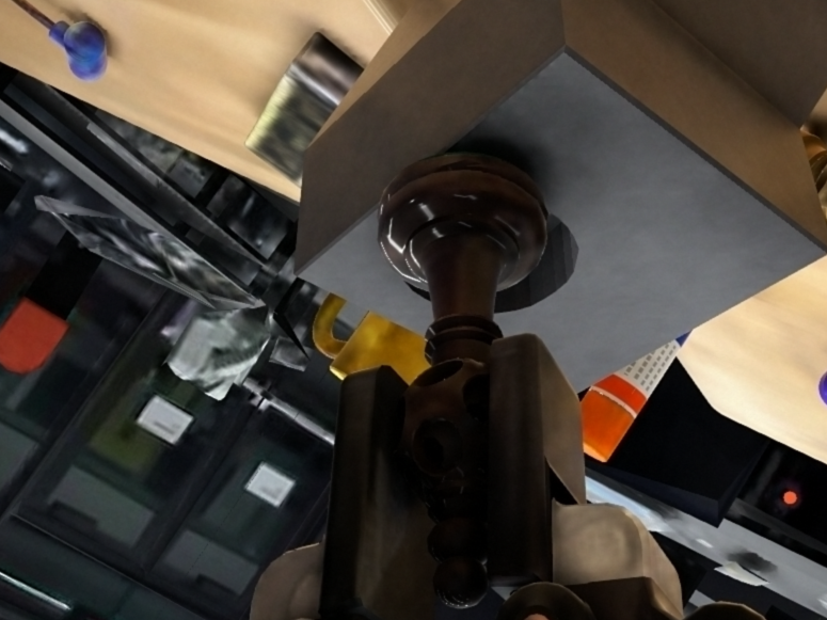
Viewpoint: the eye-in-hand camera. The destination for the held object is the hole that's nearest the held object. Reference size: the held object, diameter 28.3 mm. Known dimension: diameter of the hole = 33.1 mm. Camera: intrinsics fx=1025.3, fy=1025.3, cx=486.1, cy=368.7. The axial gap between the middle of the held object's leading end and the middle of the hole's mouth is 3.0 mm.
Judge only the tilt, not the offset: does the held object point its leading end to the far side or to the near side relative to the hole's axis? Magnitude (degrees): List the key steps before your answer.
If it were straight, the held object would be seen about 48° from end-on
It's seen about 48° from end-on
Its rear end leans 48 - 48 = 0°
=> 0 degrees
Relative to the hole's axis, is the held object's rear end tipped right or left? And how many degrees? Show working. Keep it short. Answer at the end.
Leading end at [462, 209]
50 mm back along its center line: [464, 473]
If it were straight, that would be at [468, 475]
The difference has a component of 3.8 px left
At about 7.07 px/mm, that's 3.8 / 7.07 = 0.5 mm
Its rear end leans asin(0.5 / 50) = 1° that way, so its leading end points right
=> Left, 1 degree
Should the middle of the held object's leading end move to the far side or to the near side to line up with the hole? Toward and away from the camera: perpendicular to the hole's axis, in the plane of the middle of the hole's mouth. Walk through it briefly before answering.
Leading end at [462, 209], hole at [487, 259]
Gap along the axis ≈ 3.0 mm
Pushed straight in, it lands at [461, 196]
Its miss has a component of 64.0 px to the near side
Scale that way ≈ 3.73 px/mm
Offset = 64.0 / 3.73 = 17.2 mm
=> Far side
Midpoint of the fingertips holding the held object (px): [462, 381]
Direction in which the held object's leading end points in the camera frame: [-0.02, -0.83, 0.55]
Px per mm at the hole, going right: 5.4
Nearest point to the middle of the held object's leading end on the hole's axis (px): [488, 272]
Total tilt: 1 degree
